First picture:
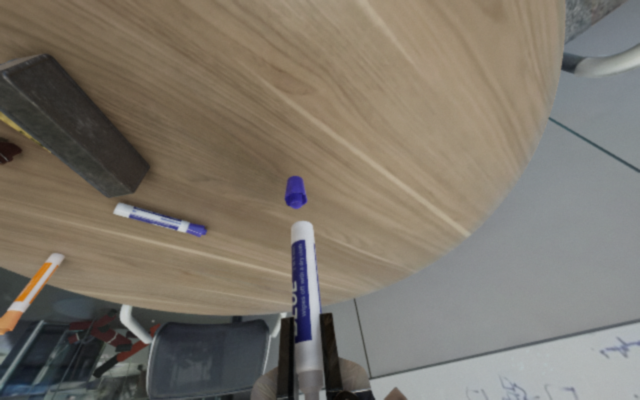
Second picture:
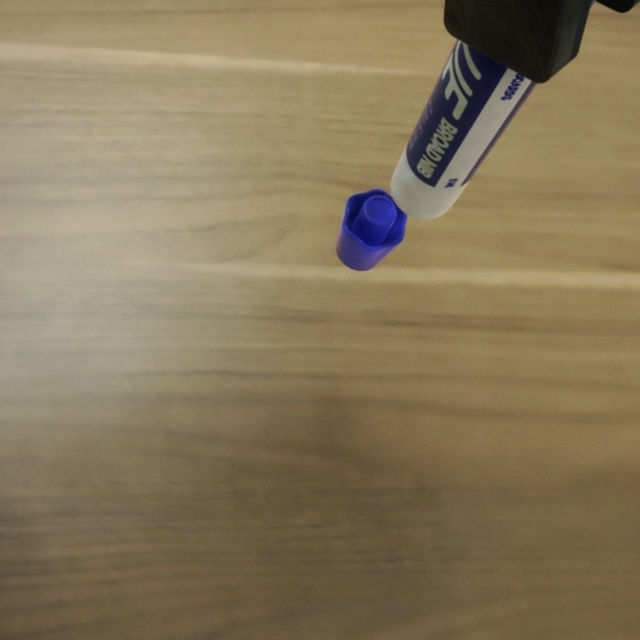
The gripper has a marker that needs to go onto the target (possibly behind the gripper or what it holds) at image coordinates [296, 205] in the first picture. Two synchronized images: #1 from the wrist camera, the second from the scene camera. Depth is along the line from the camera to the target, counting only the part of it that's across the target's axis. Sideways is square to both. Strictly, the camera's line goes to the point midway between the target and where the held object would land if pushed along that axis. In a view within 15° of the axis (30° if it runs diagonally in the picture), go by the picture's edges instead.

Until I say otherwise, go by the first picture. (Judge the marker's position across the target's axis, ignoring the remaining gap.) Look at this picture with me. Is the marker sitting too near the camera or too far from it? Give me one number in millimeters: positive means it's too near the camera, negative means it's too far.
-6.2 mm
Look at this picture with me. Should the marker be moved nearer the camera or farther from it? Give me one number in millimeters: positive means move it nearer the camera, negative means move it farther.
+6.2 mm
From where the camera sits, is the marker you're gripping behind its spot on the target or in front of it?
Behind
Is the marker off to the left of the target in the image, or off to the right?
It's off to the right.
